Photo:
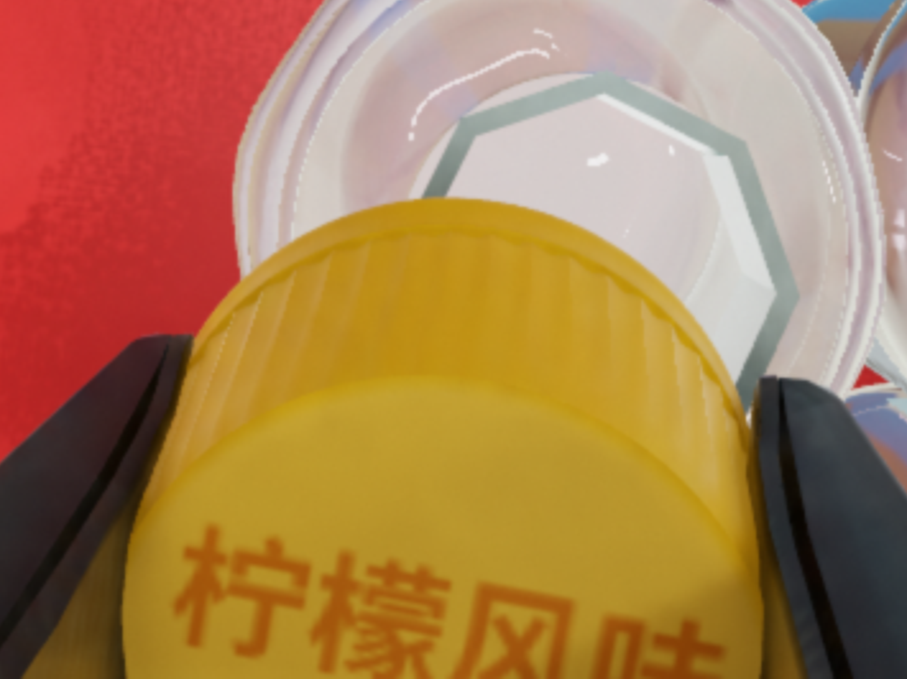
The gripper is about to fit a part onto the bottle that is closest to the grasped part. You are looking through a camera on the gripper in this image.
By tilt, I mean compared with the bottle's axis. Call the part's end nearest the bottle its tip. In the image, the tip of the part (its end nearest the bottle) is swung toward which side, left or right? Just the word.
right
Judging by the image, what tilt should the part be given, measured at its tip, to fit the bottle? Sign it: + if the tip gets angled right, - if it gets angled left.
-2°
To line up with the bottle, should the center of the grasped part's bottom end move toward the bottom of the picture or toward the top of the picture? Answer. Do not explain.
Up
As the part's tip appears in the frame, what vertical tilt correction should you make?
Tip tilted down
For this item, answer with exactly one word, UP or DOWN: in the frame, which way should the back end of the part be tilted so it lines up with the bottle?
UP
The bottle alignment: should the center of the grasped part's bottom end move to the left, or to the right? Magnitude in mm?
9 mm right
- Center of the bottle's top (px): (595,279)
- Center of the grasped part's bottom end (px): (454,483)
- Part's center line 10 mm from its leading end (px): (444,594)
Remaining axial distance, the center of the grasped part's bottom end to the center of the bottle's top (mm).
Unclear from nearly end-on: probably 16 to 30 mm. A look from the side would help.
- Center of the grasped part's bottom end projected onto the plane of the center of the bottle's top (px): (459,425)
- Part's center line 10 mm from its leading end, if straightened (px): (451,525)
